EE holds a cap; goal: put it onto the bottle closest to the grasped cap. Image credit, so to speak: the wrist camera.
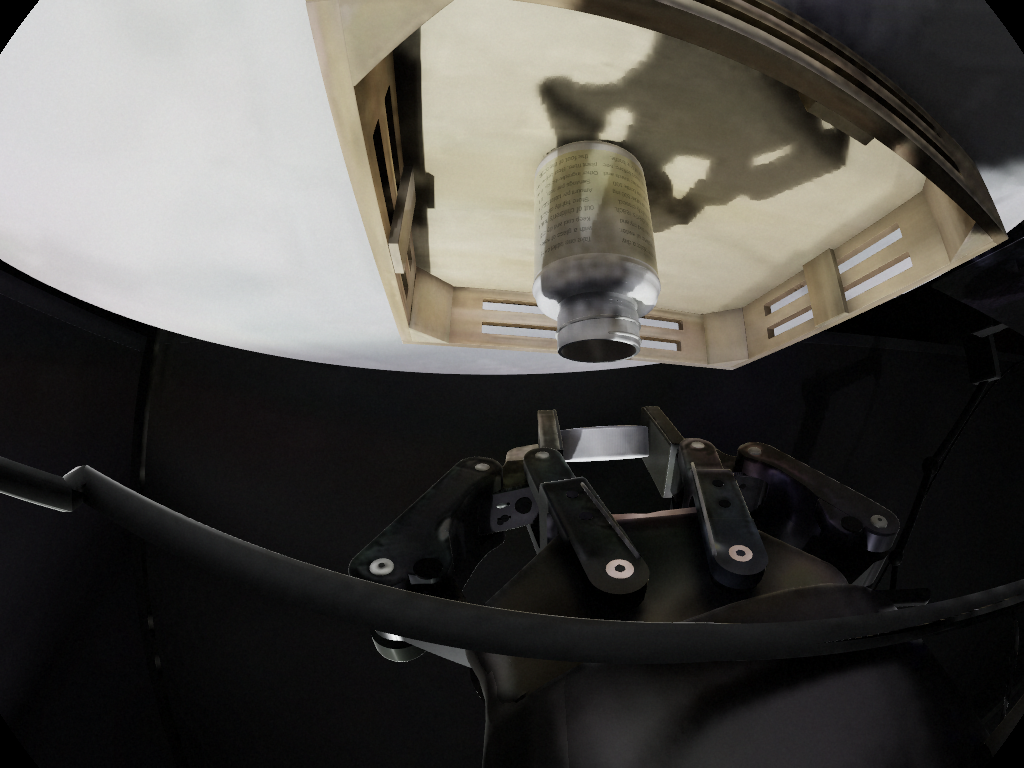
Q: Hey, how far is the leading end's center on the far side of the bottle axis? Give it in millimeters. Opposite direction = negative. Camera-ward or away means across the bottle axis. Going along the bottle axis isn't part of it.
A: +2.1
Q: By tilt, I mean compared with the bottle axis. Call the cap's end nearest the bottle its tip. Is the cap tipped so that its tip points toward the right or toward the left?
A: Its tip points toward the left.
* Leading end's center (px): [599, 431]
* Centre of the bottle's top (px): [598, 351]
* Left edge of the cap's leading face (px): [550, 434]
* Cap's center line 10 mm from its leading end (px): [600, 455]
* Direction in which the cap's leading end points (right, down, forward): [-0.03, -0.98, 0.21]
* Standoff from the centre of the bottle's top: 32.8 mm
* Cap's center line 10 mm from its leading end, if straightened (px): [599, 456]
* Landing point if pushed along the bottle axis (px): [598, 353]
